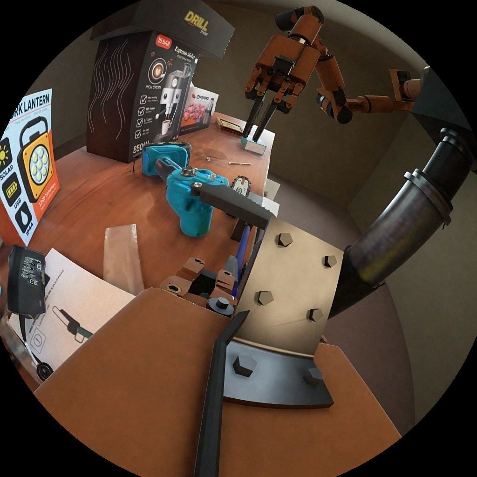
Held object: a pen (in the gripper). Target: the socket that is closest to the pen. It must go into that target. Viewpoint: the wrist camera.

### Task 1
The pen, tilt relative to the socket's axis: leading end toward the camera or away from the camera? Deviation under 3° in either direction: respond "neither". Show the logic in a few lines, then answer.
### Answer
If it were straight, the pen would be seen about 38° from end-on
It's seen about 26° from end-on
Its back end leans 38 - 26 = 12° toward the camera, so its leading end points away from the camera
Final answer: Away
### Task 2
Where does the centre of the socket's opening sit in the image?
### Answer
[247, 222]
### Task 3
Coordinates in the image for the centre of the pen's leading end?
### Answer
[248, 225]
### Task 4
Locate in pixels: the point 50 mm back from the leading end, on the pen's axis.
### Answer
[244, 243]
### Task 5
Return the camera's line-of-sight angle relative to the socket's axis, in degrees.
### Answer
37°
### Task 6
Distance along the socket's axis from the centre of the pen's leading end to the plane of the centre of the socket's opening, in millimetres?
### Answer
Can't tell exactly from this far: roughly 0 to 24 mm. A closer look would help.
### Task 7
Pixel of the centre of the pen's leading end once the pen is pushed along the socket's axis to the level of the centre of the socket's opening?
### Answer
[248, 222]
